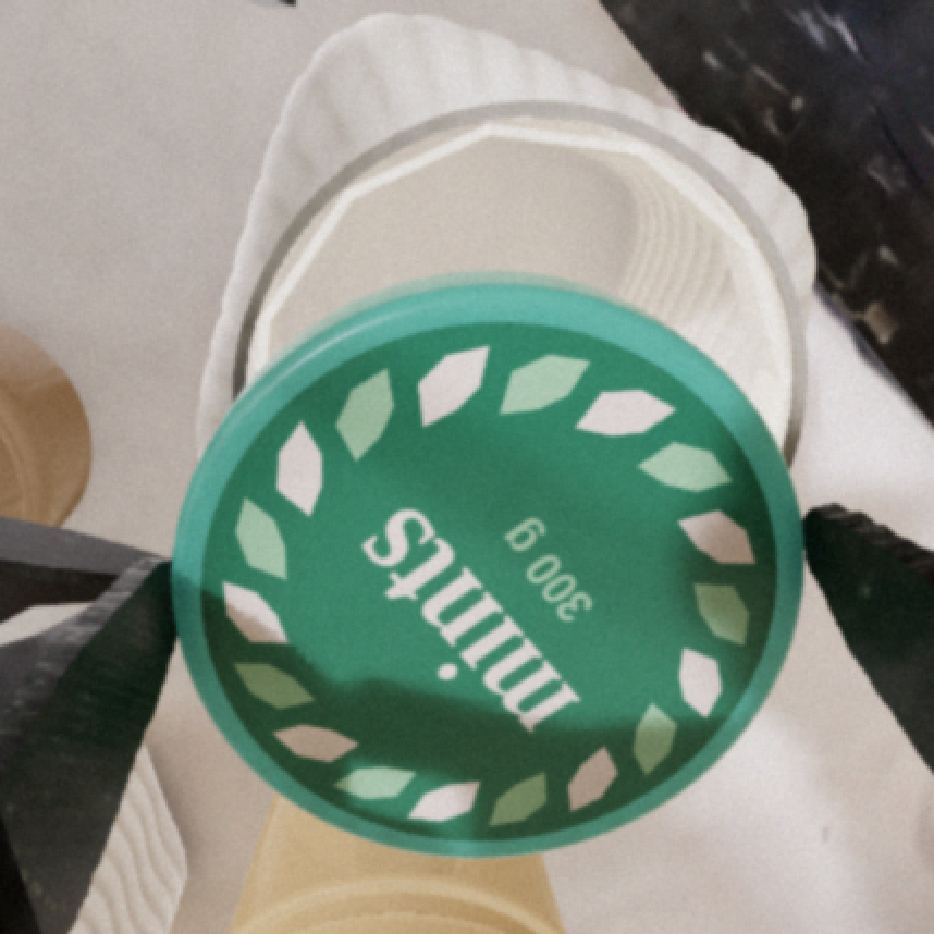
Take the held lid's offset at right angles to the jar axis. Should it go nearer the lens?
Yes
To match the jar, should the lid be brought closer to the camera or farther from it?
Closer
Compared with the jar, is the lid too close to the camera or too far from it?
Too far
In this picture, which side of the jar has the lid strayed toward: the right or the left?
It has strayed toward the left.
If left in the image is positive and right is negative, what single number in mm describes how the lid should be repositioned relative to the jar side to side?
-12.0 mm
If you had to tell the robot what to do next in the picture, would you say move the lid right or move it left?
I'd say move it right.
